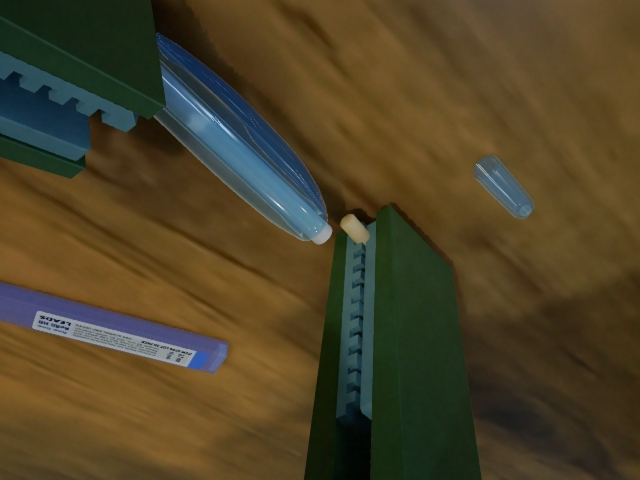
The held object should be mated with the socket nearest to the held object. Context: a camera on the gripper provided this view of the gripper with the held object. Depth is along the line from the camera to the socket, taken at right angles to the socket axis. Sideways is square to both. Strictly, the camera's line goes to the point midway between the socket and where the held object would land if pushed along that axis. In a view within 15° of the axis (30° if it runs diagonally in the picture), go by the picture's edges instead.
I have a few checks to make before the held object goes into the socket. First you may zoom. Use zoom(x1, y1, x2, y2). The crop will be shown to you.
zoom(290, 130, 410, 250)
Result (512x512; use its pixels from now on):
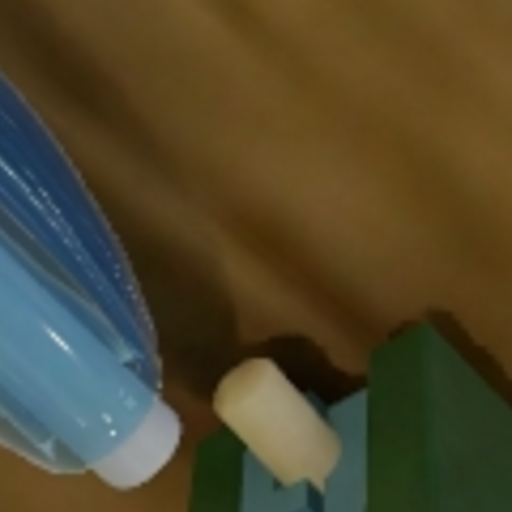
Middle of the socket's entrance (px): (144, 451)
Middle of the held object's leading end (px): (239, 381)
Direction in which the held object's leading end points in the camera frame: [-0.62, -0.65, -0.43]
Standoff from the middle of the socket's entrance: 5.7 mm
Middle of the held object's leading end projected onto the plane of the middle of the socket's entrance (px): (162, 308)
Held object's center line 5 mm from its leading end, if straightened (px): (303, 443)

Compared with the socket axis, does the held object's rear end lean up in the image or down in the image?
Down

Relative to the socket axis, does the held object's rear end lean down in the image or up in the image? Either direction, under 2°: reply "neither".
Down

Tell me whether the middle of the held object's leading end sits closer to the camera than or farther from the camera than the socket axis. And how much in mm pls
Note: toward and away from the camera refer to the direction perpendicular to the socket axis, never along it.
Farther, 7.9 mm

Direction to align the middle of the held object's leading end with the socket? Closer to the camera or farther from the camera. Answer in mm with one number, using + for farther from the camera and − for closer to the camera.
-7.9
